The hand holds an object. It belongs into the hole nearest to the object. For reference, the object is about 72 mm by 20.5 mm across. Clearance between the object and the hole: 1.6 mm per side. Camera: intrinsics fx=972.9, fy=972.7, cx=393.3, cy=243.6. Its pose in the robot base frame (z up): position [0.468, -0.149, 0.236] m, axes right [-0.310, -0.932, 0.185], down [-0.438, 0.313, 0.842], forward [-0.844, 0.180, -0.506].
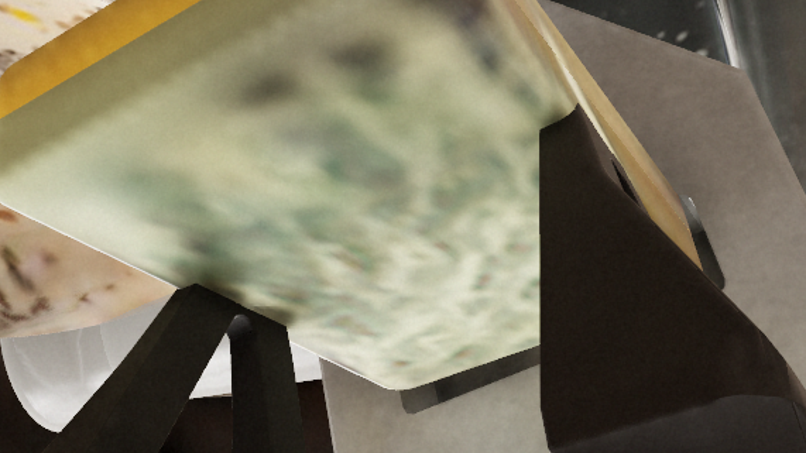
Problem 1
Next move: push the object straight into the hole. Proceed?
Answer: No. Turn the object 4° counterclockwise, as seen from its rear end. Then slide it straight in.

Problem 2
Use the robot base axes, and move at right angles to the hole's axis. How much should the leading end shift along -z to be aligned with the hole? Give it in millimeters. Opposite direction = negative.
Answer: 0.6

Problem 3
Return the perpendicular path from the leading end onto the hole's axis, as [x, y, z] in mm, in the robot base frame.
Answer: [0.0, 0.2, -0.6]

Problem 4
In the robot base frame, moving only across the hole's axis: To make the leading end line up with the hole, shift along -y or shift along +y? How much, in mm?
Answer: +y, 0.2 mm

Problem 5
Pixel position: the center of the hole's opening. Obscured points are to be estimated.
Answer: (541, 308)

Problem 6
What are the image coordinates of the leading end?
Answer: (534, 303)

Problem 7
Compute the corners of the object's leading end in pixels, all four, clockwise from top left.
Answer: (393, 312), (675, 204), (702, 291), (404, 393)

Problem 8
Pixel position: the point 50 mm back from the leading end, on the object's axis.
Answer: (415, 210)

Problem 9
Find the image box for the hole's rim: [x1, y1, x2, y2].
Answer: [386, 190, 729, 417]

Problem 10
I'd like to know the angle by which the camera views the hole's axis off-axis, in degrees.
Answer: 29°

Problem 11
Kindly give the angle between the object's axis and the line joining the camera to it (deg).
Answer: 31°

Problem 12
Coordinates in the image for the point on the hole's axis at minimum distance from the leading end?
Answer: (532, 300)

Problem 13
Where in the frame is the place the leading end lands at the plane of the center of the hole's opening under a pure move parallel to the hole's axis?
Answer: (543, 310)

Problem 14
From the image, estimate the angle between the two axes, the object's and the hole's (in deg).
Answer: 1°
